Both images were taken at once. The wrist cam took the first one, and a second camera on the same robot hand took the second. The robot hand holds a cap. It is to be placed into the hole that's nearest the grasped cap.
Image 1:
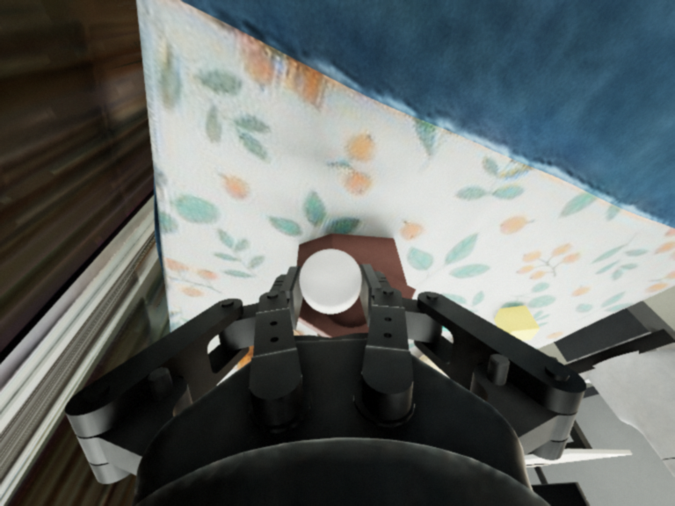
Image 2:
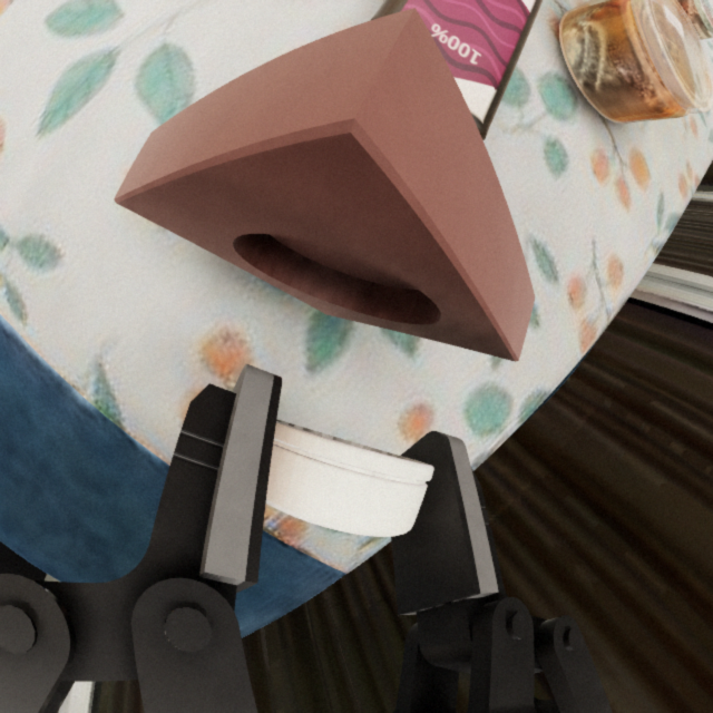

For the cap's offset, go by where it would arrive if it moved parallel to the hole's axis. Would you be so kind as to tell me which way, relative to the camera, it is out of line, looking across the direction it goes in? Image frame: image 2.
Away from the camera

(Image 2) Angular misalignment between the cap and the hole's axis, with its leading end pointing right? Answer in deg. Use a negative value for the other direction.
-2

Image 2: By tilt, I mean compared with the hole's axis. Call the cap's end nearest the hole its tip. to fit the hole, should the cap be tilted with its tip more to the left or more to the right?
right

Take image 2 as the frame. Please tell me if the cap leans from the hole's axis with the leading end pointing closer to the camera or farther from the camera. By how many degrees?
9° farther

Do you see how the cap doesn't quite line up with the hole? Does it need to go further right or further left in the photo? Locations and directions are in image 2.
It needs to go further left.

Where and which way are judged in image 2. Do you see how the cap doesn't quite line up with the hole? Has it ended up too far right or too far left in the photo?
It's ended up too far right.
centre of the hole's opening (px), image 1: (350, 297)
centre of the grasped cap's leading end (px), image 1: (331, 283)
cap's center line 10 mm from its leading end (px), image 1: (330, 279)
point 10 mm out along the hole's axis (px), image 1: (350, 292)
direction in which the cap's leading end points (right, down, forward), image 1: [0.00, 0.35, 0.94]
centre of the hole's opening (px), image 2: (335, 285)
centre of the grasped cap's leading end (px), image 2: (345, 441)
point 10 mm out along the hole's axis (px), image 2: (317, 332)
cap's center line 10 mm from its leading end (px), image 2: (331, 487)
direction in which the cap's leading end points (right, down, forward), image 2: [0.28, -0.94, 0.21]
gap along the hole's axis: 28.8 mm
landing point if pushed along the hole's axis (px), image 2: (391, 309)
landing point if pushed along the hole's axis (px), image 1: (332, 299)

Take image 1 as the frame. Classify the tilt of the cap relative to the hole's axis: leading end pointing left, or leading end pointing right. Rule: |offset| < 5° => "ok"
ok

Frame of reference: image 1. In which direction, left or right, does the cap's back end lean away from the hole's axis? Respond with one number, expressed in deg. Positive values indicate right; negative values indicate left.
1
